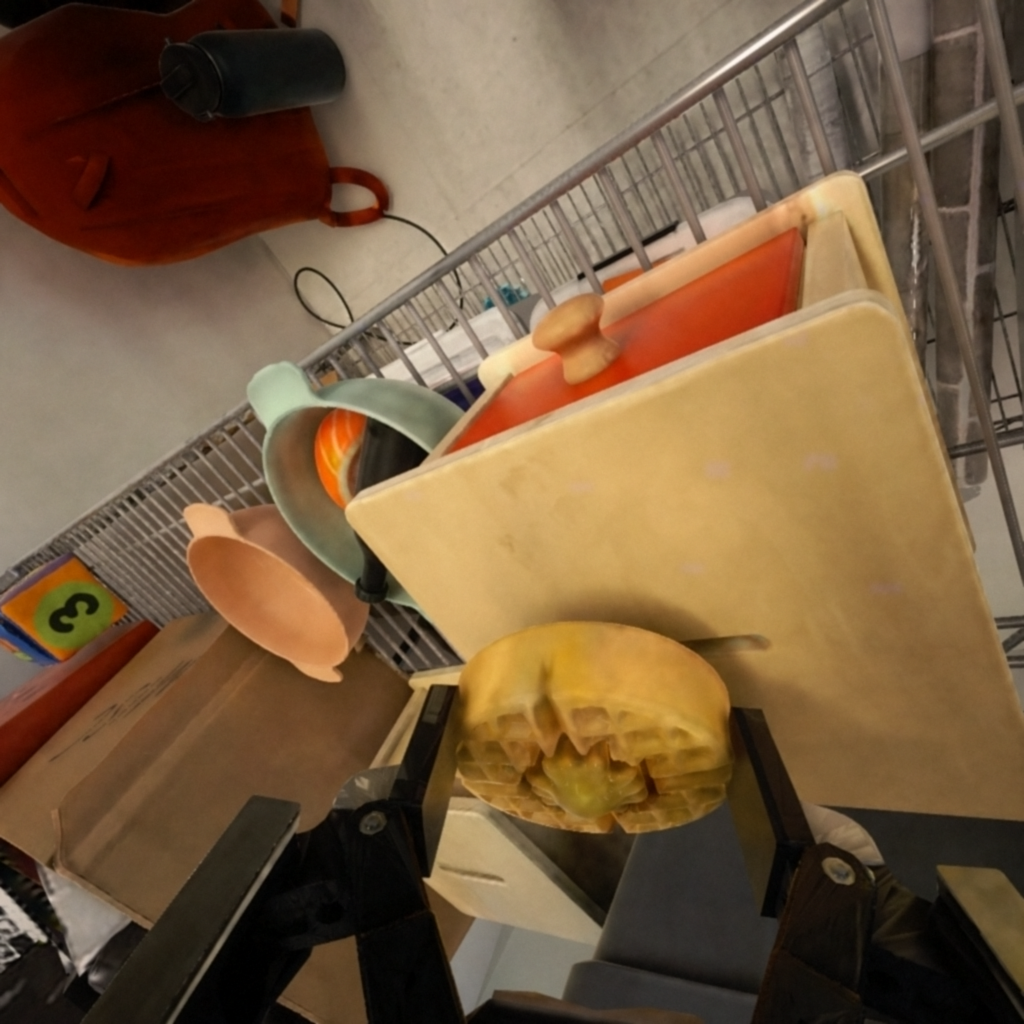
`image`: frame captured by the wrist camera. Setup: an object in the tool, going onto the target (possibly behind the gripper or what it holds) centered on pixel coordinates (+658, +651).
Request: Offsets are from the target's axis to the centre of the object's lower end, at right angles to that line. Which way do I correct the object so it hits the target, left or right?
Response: right

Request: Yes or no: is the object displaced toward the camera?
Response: No

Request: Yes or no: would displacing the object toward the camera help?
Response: Yes

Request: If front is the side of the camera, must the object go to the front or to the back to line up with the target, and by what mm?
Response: To the front, 10.0 mm.

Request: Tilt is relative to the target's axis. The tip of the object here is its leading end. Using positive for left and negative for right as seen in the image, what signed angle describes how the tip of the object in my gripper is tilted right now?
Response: 15°
